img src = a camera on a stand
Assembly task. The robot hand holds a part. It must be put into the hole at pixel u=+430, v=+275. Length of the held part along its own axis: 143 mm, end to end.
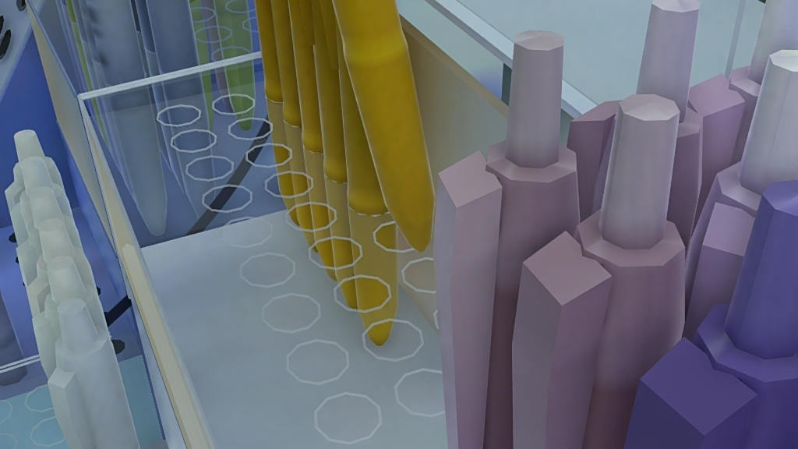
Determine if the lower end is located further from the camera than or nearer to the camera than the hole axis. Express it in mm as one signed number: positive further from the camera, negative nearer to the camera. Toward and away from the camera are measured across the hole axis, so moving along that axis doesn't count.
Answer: 6.1
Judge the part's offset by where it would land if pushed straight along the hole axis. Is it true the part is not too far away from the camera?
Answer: No
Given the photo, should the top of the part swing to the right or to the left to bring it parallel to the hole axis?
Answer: Right
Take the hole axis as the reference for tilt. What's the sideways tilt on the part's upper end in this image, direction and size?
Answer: Left, 10°
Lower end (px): (421, 249)
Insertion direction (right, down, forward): [0.02, 0.81, 0.59]
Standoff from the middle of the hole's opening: 2.7 mm
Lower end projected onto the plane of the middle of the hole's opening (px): (421, 258)
